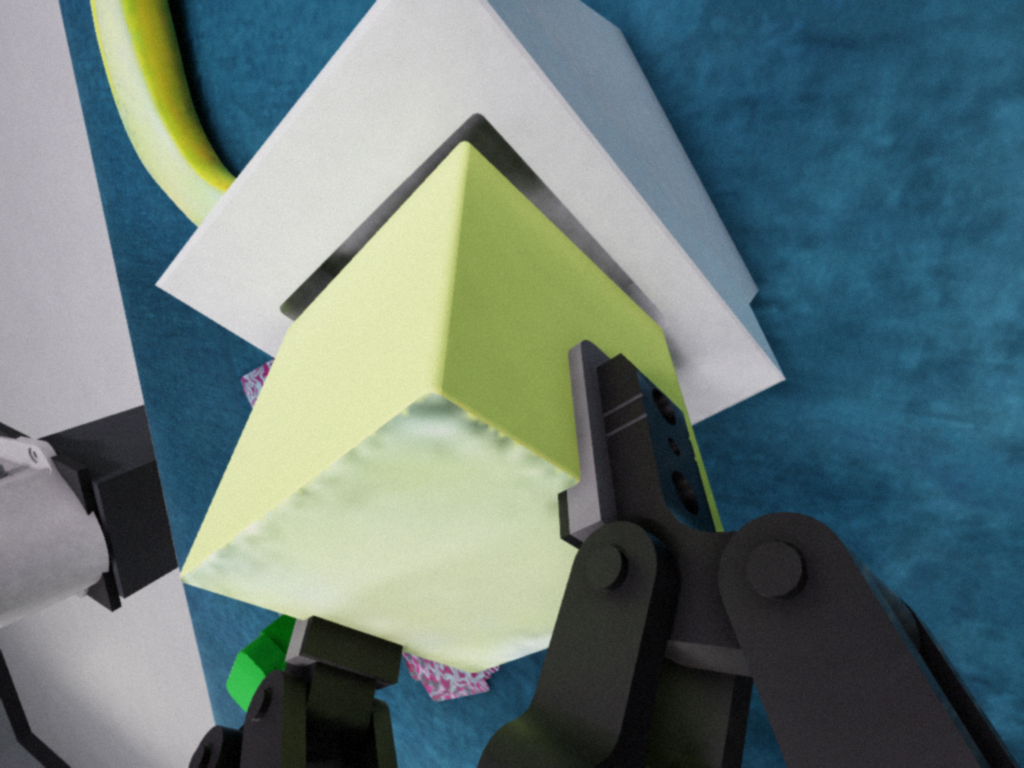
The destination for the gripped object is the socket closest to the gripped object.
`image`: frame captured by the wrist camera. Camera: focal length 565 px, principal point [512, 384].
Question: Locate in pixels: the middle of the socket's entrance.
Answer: [476, 316]
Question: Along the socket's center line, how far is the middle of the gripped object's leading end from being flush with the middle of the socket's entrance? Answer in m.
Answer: 0.0005 m
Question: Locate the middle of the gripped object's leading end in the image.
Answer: [475, 327]
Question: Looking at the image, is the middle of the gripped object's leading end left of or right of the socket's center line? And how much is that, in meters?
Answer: left, 0.0001 m
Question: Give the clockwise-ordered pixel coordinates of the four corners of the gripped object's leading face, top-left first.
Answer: [464, 135], [664, 328], [481, 445], [285, 327]
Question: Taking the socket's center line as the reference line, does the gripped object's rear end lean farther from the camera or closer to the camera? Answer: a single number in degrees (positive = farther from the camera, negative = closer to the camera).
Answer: 0.5
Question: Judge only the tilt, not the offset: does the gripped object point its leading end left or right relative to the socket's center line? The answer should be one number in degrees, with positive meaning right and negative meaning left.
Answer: -0.1
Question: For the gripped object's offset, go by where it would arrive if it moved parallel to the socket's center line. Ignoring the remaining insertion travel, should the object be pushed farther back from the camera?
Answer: No.
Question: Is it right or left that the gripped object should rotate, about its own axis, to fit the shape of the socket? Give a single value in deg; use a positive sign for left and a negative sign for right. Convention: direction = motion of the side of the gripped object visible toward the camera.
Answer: -2.6
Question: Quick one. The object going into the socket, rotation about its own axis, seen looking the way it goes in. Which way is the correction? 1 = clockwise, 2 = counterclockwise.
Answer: 1
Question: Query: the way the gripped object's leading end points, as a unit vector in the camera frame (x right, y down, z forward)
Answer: [0.00, -0.72, 0.70]
